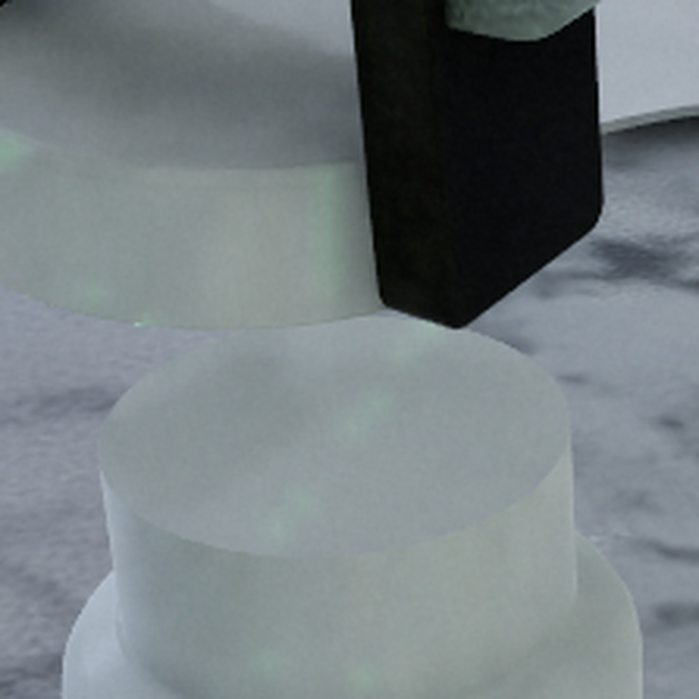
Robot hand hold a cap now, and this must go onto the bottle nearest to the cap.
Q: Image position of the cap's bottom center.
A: (240, 206)
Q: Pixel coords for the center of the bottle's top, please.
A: (338, 426)
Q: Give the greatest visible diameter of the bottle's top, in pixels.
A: 474 px
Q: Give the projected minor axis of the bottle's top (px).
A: 241 px
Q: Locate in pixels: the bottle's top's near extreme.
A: (353, 555)
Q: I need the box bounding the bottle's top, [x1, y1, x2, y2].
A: [97, 314, 569, 555]
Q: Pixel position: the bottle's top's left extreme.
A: (95, 449)
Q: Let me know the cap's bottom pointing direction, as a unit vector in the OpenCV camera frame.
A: [-0.09, 0.88, 0.46]
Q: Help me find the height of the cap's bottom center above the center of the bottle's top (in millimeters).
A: 20 mm
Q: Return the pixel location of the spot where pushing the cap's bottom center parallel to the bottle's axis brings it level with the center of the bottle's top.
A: (261, 410)
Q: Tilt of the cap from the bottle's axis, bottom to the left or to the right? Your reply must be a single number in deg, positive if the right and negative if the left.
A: -3
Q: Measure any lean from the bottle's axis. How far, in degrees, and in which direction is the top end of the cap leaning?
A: 3° to the right
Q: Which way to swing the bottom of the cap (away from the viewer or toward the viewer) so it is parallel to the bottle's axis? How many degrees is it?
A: Away, 2°
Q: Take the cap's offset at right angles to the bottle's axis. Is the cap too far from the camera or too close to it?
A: Too far from the camera, by 4 mm.
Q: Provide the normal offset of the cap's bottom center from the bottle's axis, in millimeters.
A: 8 mm
